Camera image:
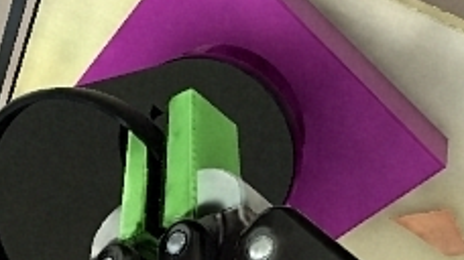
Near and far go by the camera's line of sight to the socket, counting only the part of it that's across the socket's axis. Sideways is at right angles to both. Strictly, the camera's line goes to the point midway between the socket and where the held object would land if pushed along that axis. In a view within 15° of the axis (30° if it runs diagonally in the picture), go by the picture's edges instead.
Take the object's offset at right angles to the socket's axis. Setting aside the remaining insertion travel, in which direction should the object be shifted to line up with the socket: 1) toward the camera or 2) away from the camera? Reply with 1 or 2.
2

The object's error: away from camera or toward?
Toward the camera.

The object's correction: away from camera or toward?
Away from the camera.

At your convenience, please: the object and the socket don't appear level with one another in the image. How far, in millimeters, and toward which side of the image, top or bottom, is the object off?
Toward the bottom, 4.6 mm
